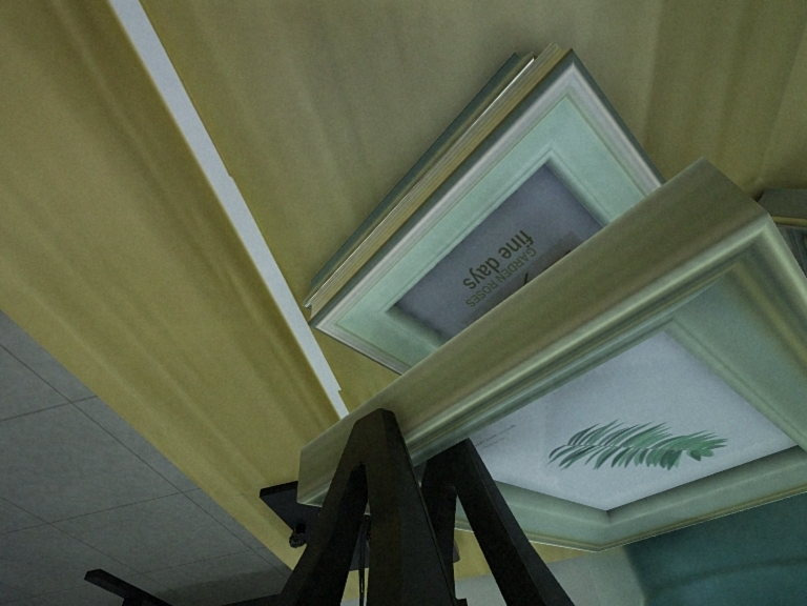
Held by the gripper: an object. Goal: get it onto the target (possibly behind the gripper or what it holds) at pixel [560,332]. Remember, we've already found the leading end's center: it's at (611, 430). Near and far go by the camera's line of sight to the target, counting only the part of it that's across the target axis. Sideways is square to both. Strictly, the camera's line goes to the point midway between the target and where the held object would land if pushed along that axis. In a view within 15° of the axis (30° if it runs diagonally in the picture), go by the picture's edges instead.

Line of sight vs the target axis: 49°

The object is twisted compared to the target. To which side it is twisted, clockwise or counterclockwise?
Counterclockwise
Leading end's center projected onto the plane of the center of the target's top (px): (560, 340)
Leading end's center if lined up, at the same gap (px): (612, 422)

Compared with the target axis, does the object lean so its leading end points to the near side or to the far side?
Near side
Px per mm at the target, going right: 2.2
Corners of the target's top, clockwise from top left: (576, 55), (775, 335), (553, 461), (310, 328)

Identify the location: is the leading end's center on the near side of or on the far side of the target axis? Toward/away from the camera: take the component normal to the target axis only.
Far side

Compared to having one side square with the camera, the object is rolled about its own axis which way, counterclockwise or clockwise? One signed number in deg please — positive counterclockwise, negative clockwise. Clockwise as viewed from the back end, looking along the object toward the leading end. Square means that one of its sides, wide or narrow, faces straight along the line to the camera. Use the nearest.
20
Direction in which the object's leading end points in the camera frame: [-0.09, -0.73, 0.68]

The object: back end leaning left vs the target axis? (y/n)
Yes
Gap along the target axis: 51.7 mm
